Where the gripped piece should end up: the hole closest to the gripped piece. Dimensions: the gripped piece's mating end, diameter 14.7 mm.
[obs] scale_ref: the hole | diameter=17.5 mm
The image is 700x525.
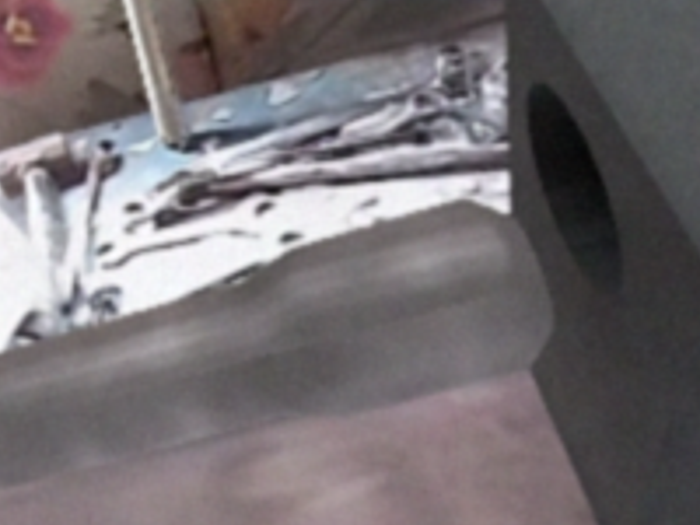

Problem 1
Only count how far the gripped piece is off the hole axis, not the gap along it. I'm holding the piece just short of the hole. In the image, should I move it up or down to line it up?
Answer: up
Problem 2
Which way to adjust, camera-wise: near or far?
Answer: Near.
